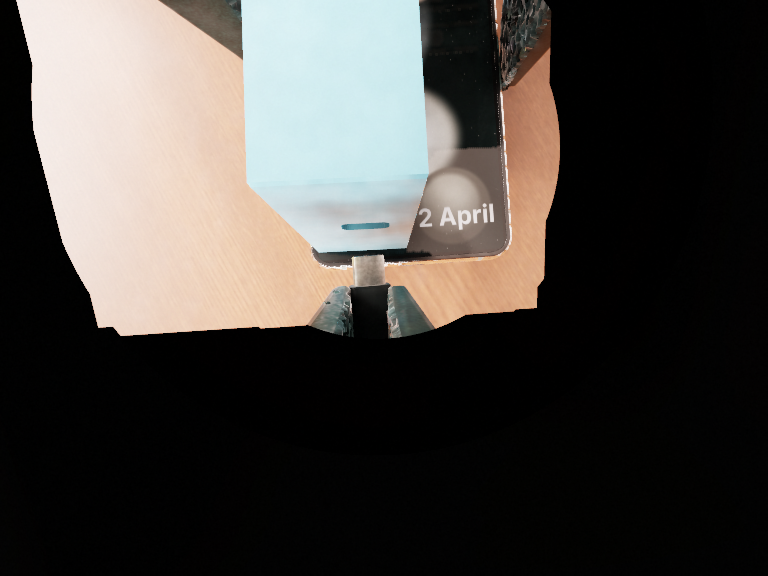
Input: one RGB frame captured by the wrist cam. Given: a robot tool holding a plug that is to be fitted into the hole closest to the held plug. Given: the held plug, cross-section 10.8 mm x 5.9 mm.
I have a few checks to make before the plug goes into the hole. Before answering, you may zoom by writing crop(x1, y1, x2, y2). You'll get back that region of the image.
crop(270, 200, 460, 390)
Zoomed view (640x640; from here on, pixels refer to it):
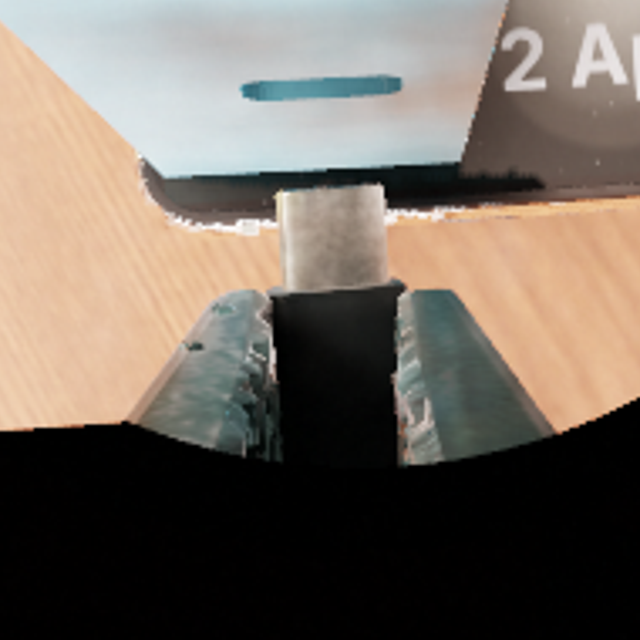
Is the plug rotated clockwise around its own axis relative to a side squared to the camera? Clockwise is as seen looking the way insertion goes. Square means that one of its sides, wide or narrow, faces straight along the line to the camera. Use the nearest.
Yes
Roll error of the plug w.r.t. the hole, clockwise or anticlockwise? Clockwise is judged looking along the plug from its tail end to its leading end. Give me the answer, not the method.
Clockwise
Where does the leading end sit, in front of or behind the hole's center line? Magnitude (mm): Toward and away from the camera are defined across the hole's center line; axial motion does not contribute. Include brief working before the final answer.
Leading end at (329, 187), hole at (321, 88)
Gap along the axis ≈ 8.0 mm
Pushed straight in, it lands at (324, 83)
Its miss has a component of 5.5 px toward the viewer
Scale that way ≈ 2.74 px/mm
Offset = 5.5 / 2.74 = 2.0 mm
Answer: 2.0 mm in front
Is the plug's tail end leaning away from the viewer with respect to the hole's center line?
Yes
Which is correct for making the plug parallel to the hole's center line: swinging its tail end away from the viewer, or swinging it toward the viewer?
Toward
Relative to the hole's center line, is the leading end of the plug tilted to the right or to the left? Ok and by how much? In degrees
1 degree left
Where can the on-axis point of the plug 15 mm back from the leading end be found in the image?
(342, 382)
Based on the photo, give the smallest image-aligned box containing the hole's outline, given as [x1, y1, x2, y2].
[239, 75, 402, 100]
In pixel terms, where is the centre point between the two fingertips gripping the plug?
(340, 364)
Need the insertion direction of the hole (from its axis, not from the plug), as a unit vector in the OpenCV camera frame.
[-0.05, -1.00, 0.07]
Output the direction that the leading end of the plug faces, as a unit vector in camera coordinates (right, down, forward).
[-0.06, -0.99, -0.15]
